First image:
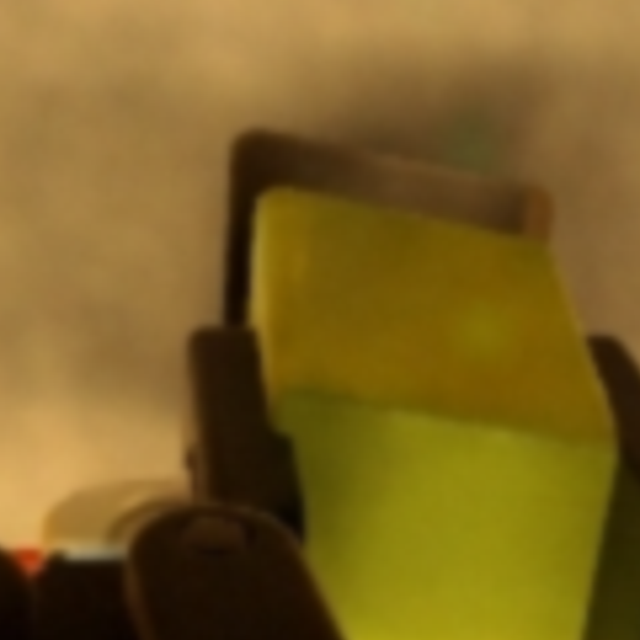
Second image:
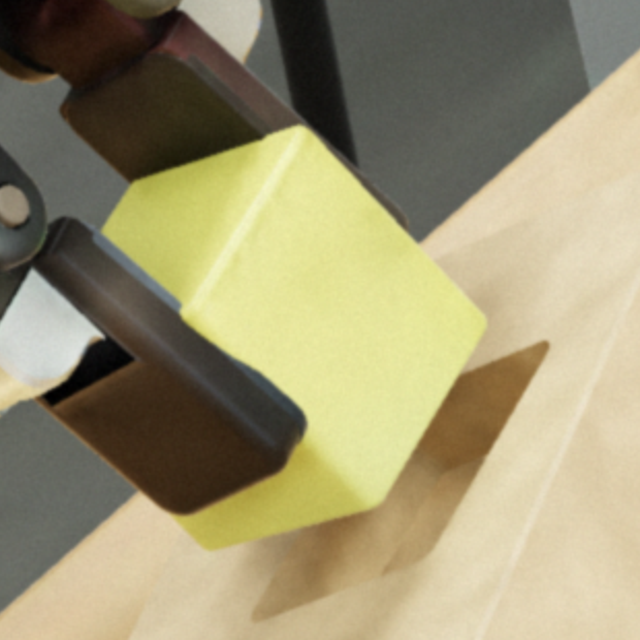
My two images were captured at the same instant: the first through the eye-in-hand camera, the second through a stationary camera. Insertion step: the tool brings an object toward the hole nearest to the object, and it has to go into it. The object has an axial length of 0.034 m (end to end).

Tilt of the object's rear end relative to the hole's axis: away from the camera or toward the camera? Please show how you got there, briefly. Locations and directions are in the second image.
If it were straight, the object would be seen about 67° from end-on
It's seen about 63° from end-on
Its rear end leans 67 - 63 = 4° toward the camera, so its leading end points away from the camera
So: Toward
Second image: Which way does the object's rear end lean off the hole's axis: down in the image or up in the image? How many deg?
3° up
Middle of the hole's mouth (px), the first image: x=382, y=305
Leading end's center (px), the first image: x=392, y=339
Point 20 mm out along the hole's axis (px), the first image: x=409, y=399
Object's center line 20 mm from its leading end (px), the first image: x=417, y=461
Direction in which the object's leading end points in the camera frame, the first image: [0.05, -0.50, 0.87]
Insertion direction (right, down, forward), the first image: [0.04, -0.41, 0.91]
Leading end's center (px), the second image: x=348, y=438
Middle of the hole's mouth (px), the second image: x=399, y=482
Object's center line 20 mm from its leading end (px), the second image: x=238, y=323
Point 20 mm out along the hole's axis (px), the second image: x=278, y=371
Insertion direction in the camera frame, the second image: [0.70, 0.62, 0.35]
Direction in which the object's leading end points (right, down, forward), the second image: [0.64, 0.64, 0.43]
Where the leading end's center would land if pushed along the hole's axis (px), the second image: x=397, y=483
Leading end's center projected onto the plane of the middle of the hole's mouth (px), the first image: x=381, y=303
